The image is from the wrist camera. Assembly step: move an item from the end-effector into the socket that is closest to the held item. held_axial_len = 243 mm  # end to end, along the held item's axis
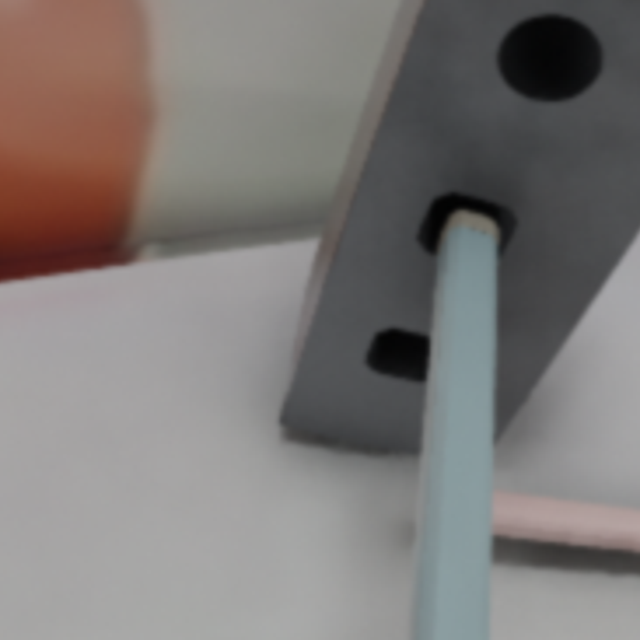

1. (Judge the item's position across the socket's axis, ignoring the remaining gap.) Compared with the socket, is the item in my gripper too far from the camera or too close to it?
It's too close to the camera.
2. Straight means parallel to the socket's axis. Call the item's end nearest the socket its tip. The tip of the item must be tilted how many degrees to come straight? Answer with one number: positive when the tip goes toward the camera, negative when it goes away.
+10°
